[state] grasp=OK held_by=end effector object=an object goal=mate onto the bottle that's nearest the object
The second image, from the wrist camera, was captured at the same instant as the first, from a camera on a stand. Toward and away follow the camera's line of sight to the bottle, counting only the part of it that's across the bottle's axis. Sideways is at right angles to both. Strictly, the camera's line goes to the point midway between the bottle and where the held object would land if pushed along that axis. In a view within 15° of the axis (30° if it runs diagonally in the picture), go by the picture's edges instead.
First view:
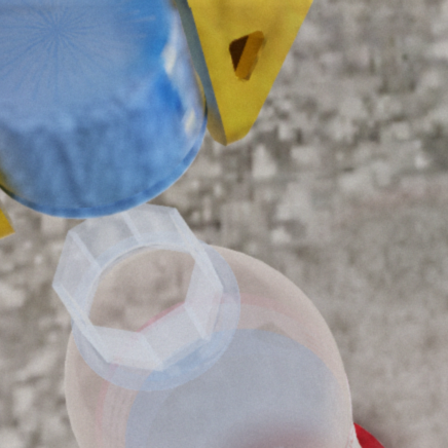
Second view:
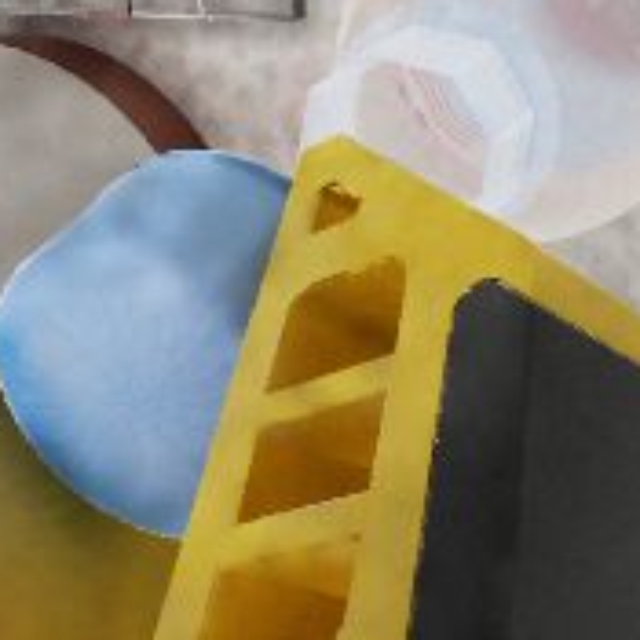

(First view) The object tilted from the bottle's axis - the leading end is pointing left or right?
Left

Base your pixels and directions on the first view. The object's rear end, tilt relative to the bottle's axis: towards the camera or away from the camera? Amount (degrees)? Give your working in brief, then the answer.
If it were straight, the object would be seen about 35° from end-on
It's seen about 43° from end-on
Its rear end leans 43 - 35 = 8° away from the camera, so its leading end points towards the camera
Answer: Away, 8°

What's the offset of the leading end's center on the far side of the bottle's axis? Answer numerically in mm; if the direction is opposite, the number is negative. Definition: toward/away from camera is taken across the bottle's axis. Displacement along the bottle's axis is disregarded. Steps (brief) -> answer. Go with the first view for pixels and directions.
The first view: leading end at [96, 129], bottle at [128, 267]
The second view: leading end at [234, 297], bottle at [396, 156]
Let g be the gap along the axis, d the offset away from the first view's camera, and s the offset to the right in the first view
s ≈ 6.7 mm
In the first view it looks 18.8 mm out along the axis: 0.48 g + 0.88 d - 0.03 s = 18.8
In the second view it looks 1.5 mm across the axis (down is positive): 0.99 d - 0.14 s = 1.5
Solving: g = 35.1 mm, d = 2.5 mm
Answer: +2.5
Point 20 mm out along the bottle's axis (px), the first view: [93, 213]
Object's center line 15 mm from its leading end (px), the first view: [66, 52]
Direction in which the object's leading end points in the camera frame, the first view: [0.06, 0.46, 0.89]
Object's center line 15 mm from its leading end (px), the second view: [158, 381]
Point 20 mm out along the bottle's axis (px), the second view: [333, 204]
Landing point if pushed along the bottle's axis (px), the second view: [361, 197]
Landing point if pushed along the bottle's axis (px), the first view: [156, 237]

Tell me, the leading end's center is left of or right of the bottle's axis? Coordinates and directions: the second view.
Left

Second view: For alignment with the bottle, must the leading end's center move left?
No
